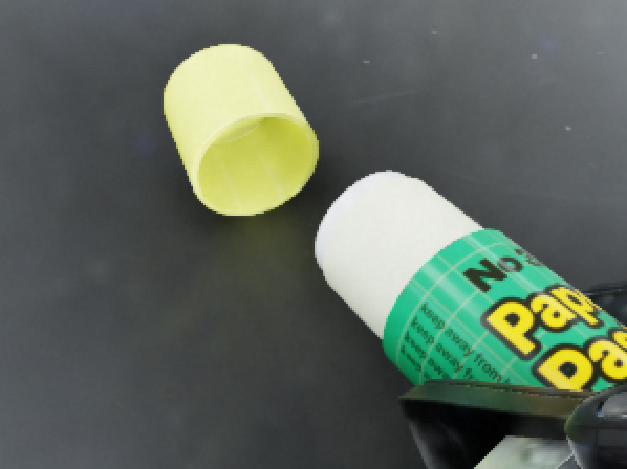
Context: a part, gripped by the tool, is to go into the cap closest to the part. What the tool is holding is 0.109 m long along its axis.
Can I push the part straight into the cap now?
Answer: No. Tilt the part's rear end 14 degrees left, pivoting on its leading end. Move the part 14.3 mm left and 2.1 mm away from the camera. Then slide it straight in.

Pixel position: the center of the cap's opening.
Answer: (256, 167)

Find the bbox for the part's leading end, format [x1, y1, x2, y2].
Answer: [312, 169, 412, 274]

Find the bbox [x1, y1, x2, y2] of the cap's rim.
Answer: [199, 117, 312, 212]

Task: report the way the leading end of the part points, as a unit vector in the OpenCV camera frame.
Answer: [-0.56, -0.55, 0.62]

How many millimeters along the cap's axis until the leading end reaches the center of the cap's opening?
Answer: 30.9 mm

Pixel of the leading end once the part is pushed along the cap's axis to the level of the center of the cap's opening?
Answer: (308, 131)
